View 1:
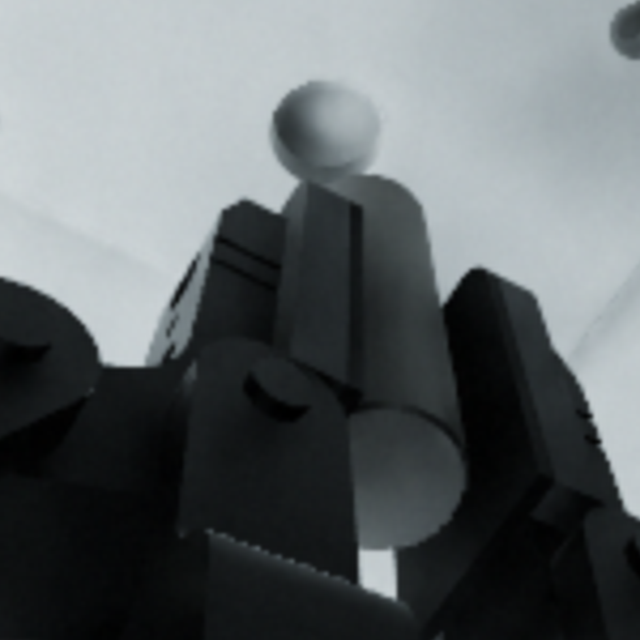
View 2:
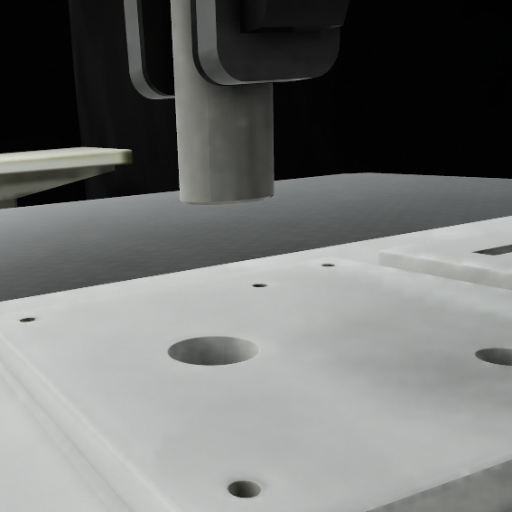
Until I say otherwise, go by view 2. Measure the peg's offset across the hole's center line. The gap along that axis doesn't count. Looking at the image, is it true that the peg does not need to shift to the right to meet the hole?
Yes
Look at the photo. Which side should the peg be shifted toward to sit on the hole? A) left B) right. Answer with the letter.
A
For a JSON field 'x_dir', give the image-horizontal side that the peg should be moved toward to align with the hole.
left
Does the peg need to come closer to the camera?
No.
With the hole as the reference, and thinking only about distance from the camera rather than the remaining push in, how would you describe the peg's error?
Closer to the camera than the target
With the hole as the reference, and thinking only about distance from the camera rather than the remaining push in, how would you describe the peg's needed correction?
Further from the camera
